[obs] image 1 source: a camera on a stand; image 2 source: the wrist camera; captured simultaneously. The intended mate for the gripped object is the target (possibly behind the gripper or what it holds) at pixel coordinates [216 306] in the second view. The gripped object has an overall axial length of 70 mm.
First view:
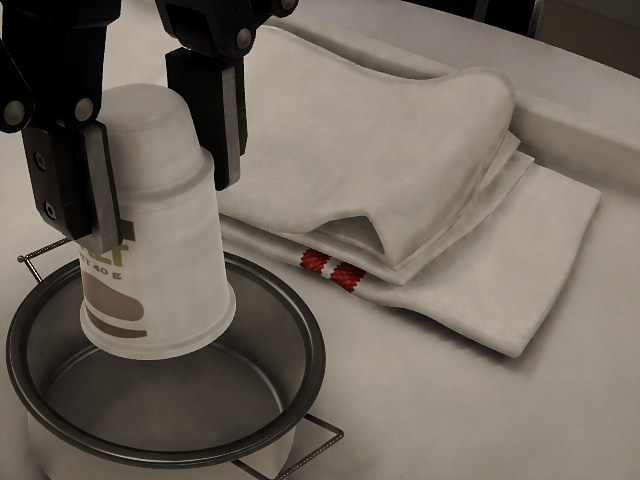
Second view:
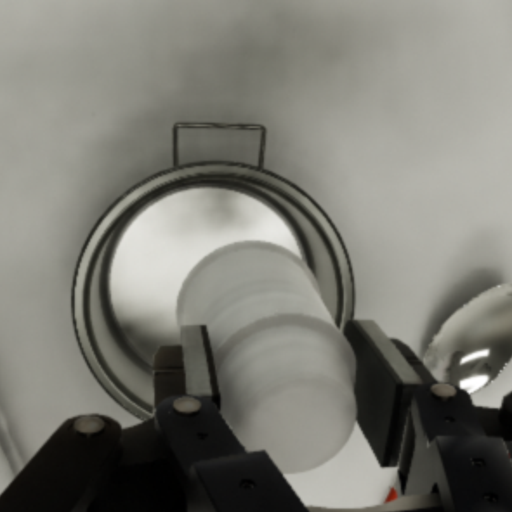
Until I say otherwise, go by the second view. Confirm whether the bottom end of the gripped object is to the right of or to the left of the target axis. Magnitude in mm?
Right, 8.6 mm
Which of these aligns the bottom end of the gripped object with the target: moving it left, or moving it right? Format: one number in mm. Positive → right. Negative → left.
-8.6
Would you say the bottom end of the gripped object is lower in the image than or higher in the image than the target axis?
Higher
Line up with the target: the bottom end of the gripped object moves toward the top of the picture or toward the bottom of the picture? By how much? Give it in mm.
Down, 3.5 mm
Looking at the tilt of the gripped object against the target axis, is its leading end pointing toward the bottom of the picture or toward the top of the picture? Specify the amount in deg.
Up, 10 deg
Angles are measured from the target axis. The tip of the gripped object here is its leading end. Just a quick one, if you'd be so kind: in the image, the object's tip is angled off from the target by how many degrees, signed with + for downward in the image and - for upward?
-10°
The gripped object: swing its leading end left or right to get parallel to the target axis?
Right
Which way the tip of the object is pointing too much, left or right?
It points too much to the left.
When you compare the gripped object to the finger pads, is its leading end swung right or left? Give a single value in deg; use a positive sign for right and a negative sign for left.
0
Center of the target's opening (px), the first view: (169, 341)
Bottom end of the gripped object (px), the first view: (158, 311)
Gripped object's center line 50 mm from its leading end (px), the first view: (140, 165)
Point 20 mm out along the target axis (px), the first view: (172, 294)
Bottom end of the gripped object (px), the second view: (248, 309)
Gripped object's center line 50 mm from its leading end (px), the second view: (281, 387)
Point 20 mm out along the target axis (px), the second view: (221, 320)
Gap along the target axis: 20.3 mm
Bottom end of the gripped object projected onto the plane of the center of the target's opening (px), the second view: (241, 296)
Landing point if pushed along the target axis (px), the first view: (155, 359)
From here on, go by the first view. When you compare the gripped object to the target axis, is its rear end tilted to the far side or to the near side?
Far side
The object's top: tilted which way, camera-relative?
Away from the camera.
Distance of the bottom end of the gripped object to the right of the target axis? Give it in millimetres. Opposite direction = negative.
-3.8
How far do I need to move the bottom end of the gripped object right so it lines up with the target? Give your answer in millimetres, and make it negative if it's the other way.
3.8
